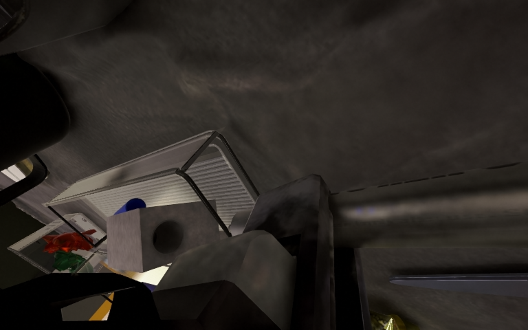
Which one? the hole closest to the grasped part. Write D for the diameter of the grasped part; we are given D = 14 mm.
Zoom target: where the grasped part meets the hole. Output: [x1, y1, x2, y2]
[100, 170, 250, 320]
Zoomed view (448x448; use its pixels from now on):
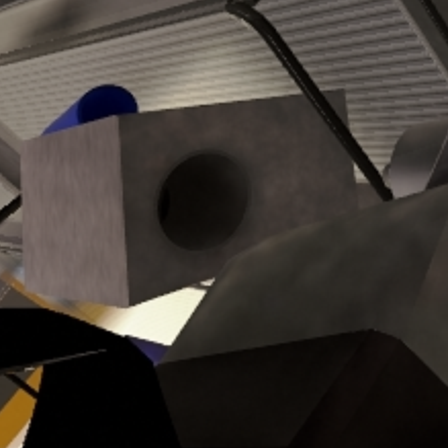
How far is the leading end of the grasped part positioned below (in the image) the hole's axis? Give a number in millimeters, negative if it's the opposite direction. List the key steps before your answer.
Leading end at x=387, y=176, hole at x=205, y=200
Gap along the axis ≈ 50.0 mm
Pushed straight in, it lands at x=201, y=191
Its miss has a component of 9.4 px up in the image
Scale that way ≈ 5.84 px/mm
Offset = 9.4 / 5.84 = 1.6 mm
Answer: -1.6
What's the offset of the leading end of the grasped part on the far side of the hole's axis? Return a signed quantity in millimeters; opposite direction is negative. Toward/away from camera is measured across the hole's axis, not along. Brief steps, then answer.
Leading end at x=387, y=176, hole at x=205, y=200
Gap along the axis ≈ 50.0 mm
Pushed straight in, it lands at x=201, y=191
Its miss has a component of 4.1 px closer to the camera
Scale that way ≈ 5.42 px/mm
Offset = 4.1 / 5.42 = 0.8 mm
Answer: -0.8
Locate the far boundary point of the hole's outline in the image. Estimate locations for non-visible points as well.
x=248, y=197
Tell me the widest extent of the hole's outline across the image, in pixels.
101
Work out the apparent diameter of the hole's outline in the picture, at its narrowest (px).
86
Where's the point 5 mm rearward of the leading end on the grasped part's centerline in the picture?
x=411, y=173
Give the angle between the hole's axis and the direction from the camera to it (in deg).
27
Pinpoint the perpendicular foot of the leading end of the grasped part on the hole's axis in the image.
x=391, y=188
